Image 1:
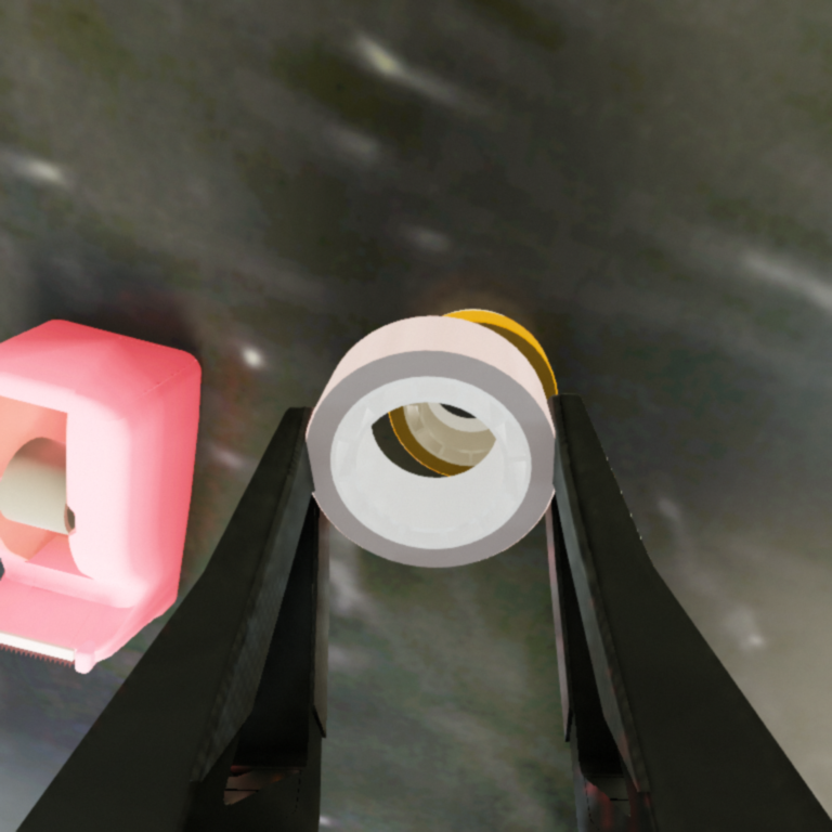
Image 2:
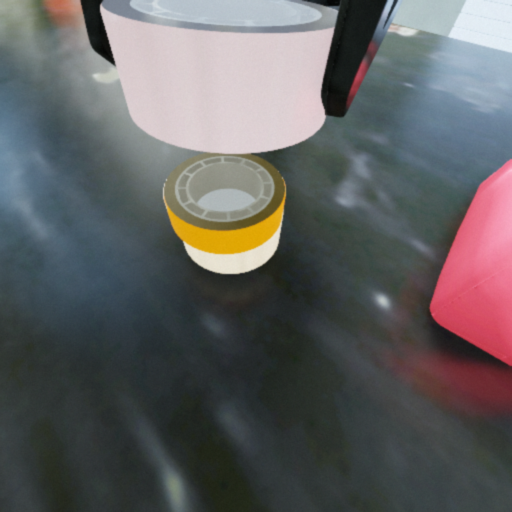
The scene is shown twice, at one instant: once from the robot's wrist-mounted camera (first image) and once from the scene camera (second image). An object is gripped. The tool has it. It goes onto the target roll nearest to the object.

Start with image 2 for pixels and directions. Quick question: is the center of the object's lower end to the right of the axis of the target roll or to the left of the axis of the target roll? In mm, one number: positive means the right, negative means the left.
2.8

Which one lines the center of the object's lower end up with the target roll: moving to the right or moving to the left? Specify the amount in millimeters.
2.8 mm left

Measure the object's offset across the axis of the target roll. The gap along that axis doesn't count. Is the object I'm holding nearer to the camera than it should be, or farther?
It's nearer than it should be.
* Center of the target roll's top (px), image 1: [471, 404]
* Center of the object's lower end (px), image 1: [434, 423]
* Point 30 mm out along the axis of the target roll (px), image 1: [470, 455]
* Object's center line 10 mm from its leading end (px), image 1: [431, 448]
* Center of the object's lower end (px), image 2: [230, 105]
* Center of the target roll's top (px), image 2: [225, 185]
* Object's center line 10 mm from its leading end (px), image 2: [229, 53]
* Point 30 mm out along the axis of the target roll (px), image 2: [218, 93]
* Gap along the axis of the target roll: 31.6 mm
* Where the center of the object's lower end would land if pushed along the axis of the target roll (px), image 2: [234, 205]
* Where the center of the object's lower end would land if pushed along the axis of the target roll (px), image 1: [442, 374]

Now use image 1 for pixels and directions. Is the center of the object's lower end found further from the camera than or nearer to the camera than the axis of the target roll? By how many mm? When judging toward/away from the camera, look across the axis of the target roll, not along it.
7.1 mm nearer

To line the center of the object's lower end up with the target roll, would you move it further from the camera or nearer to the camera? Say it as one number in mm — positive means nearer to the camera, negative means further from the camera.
-7.1
